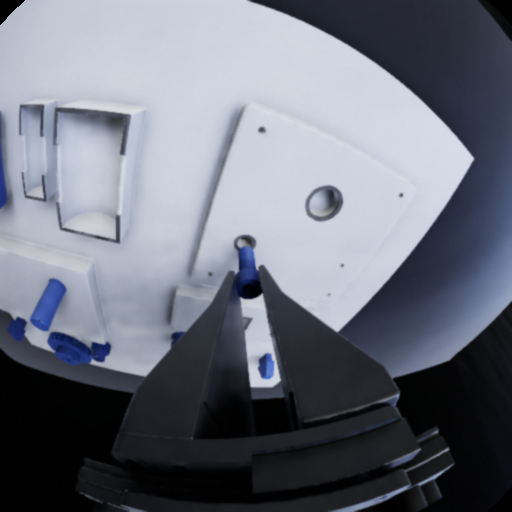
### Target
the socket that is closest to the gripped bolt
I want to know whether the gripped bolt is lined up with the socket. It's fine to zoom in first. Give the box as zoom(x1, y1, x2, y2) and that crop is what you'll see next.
zoom(190, 220, 290, 320)
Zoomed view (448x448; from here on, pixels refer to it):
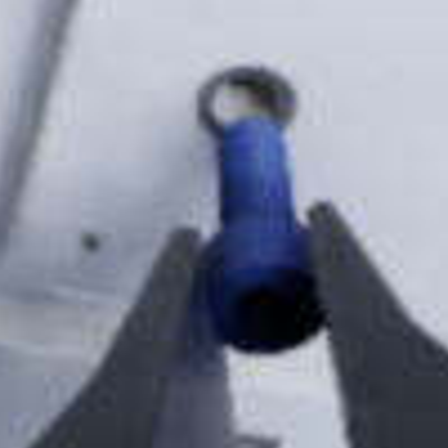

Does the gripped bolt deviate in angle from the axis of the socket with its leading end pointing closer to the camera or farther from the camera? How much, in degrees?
farther, 4°
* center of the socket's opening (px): [246, 106]
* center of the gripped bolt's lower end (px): [251, 145]
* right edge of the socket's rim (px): [282, 103]
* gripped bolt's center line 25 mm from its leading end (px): [264, 291]
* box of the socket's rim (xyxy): [211, 78, 281, 133]
